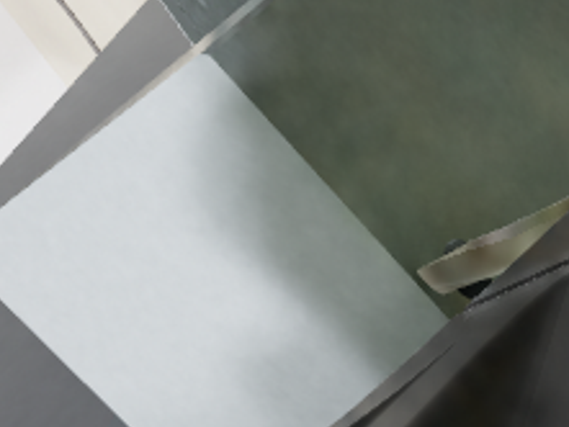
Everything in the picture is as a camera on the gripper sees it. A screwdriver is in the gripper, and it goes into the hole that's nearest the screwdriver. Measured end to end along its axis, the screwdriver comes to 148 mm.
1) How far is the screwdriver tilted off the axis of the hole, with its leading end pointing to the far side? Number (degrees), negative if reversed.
2
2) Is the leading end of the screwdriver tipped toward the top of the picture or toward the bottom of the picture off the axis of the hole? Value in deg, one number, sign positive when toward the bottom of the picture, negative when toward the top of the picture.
-3
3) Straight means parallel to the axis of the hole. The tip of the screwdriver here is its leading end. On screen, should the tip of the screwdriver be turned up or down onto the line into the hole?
down
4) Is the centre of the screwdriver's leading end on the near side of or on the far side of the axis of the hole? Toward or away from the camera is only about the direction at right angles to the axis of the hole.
near side
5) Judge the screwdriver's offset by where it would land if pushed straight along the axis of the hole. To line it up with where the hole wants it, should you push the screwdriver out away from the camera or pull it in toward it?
Push out
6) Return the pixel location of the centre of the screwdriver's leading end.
(429, 282)
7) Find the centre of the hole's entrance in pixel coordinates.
(467, 270)
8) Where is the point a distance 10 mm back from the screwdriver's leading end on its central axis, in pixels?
(510, 246)
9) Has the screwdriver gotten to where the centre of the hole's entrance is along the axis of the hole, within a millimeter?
yes
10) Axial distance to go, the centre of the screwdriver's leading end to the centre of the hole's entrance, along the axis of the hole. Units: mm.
1 mm
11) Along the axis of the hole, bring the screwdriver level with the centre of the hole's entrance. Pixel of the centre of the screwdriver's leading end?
(424, 285)
